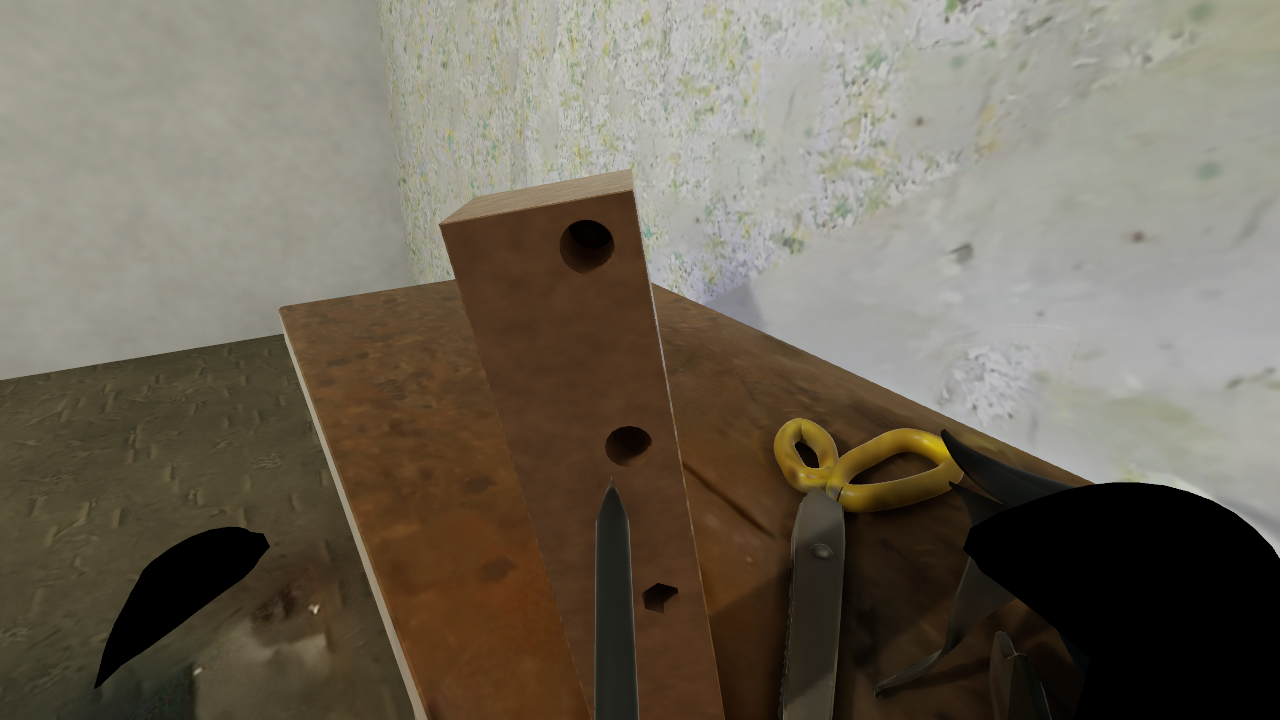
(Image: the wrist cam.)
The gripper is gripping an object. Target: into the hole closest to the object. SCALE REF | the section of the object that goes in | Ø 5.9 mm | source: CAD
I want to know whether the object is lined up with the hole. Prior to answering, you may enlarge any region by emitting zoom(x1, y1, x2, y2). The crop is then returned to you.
zoom(500, 370, 730, 600)
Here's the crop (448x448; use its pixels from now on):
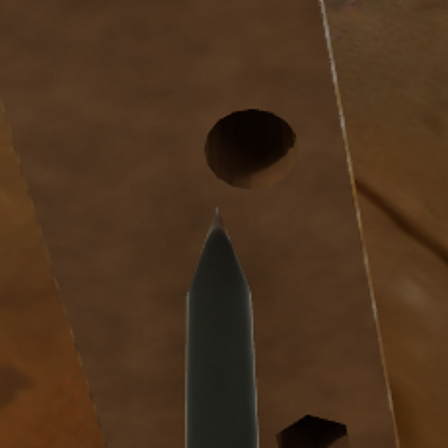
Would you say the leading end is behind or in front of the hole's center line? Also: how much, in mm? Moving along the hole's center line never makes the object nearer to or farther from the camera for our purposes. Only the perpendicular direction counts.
in front, 1.4 mm
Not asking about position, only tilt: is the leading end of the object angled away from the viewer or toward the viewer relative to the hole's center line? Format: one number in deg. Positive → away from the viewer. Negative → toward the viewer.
-8.5
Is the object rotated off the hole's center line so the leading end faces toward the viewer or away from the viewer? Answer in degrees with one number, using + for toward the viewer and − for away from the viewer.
8.5
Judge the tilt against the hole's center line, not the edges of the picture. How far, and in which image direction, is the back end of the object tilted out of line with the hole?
2.4° to the right
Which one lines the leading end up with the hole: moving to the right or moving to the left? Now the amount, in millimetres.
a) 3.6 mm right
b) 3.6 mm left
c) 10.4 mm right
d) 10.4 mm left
a
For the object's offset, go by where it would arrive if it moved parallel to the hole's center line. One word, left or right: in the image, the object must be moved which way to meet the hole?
right
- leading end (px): [216, 206]
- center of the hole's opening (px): [251, 150]
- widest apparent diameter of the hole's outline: 93 px
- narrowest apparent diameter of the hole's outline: 79 px
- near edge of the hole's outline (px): [252, 108]
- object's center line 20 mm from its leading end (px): [221, 366]
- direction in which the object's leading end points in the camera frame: [-0.06, -0.54, 0.84]
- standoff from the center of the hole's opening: 12.9 mm
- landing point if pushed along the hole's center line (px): [219, 138]
